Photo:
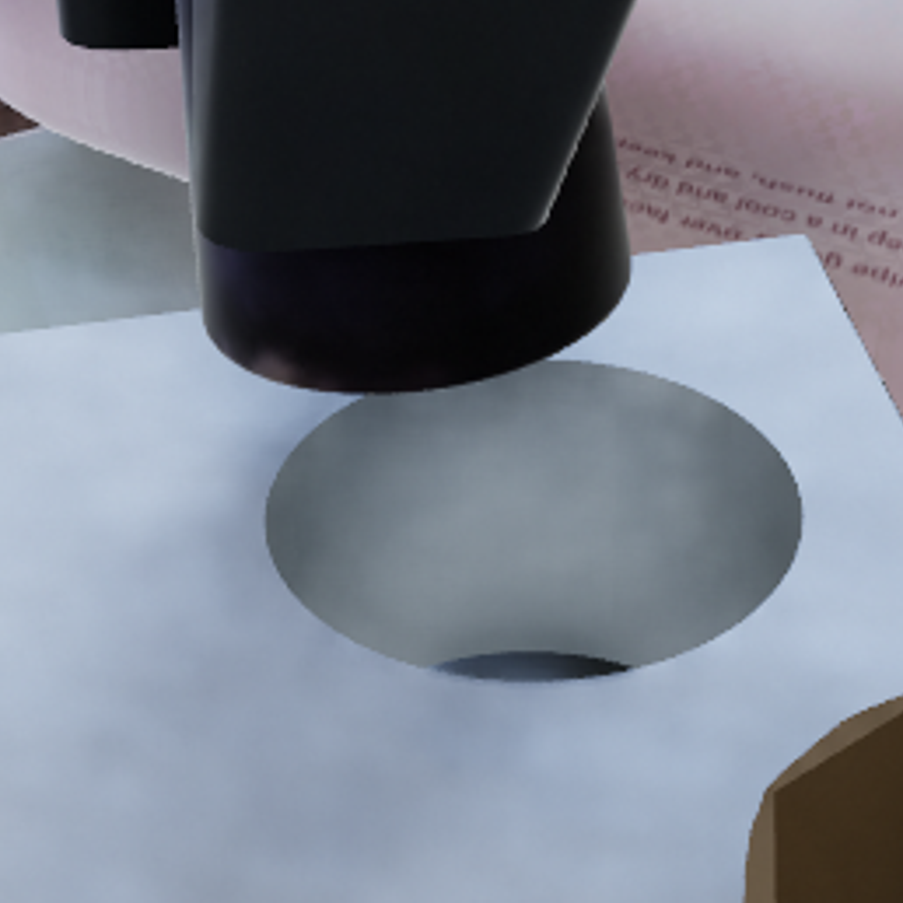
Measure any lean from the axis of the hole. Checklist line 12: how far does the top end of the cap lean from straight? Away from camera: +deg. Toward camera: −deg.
6.1°
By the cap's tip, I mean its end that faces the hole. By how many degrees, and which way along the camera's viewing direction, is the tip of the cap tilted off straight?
6.1° toward the camera
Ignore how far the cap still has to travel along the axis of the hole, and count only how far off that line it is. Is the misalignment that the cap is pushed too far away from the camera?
Yes
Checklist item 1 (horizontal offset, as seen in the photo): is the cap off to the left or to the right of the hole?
Left
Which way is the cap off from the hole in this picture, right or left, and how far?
Left, 5.6 mm
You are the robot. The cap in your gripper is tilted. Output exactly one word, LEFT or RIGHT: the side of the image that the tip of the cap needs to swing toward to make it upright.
LEFT
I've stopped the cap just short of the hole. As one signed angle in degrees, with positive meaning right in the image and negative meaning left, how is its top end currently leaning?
-4.0°
